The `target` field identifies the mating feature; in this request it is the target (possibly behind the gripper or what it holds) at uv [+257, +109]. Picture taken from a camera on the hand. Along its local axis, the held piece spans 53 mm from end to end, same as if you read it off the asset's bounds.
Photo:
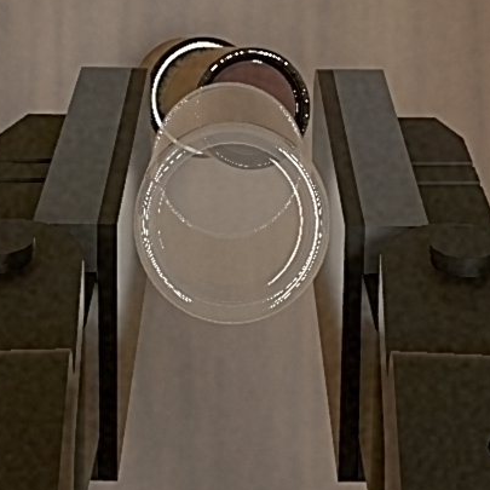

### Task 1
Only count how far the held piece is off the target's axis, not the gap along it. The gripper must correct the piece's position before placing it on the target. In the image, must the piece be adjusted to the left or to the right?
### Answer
To the right
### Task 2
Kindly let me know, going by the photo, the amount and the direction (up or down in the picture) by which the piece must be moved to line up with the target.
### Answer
Up, 5.7 mm
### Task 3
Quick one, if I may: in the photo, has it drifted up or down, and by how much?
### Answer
Down, 5.7 mm
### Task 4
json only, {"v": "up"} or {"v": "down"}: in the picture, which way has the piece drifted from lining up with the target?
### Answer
{"v": "down"}
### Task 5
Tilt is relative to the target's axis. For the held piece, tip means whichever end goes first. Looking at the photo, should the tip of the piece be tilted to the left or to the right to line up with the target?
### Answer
To the left.
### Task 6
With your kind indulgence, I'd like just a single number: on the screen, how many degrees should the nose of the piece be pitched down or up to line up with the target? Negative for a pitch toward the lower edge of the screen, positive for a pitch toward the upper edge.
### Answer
-2°
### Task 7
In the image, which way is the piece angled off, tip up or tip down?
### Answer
Tip up
